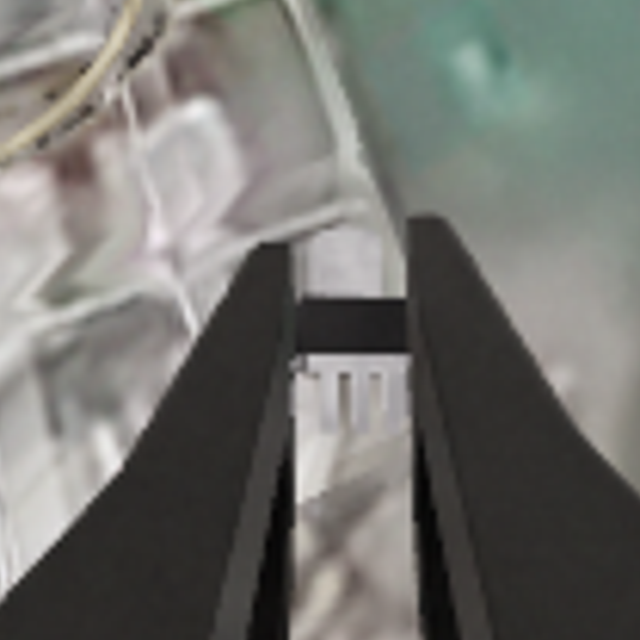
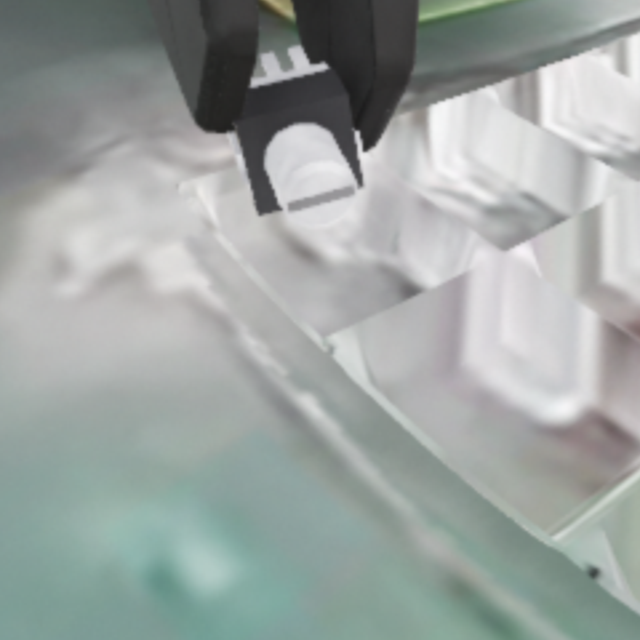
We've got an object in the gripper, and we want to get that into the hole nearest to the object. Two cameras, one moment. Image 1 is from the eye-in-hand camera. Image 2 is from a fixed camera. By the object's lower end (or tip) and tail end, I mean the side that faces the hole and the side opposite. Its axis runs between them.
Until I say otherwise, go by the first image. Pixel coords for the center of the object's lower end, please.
(335, 348)

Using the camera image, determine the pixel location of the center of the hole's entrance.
(312, 328)

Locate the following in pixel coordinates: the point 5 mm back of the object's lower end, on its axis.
(348, 336)

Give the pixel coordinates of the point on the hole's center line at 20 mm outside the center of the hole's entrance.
(316, 281)

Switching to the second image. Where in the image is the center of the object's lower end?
(305, 187)

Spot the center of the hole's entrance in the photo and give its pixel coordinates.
(333, 223)

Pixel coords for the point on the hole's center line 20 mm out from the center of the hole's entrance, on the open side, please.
(339, 11)

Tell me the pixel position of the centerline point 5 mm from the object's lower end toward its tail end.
(294, 140)

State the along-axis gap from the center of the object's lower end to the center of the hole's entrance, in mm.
2.7 mm

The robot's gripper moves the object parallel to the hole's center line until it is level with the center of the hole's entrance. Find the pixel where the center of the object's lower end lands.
(305, 212)

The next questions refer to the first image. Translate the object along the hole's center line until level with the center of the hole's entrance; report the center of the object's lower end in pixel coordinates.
(334, 353)

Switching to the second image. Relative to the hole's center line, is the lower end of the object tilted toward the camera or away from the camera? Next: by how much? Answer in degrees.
away, 4 deg

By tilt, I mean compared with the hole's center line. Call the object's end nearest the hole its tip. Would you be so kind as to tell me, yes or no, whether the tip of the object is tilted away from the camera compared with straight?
Yes

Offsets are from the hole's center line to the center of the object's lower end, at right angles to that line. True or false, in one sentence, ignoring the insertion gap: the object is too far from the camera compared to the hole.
True, it is too far from the camera.

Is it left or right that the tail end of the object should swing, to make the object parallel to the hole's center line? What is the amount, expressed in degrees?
right, 10 deg

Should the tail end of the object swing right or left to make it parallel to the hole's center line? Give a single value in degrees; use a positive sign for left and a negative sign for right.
-10

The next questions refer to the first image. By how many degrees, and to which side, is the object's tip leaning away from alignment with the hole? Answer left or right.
11 degrees, left

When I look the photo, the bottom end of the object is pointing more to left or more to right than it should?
left
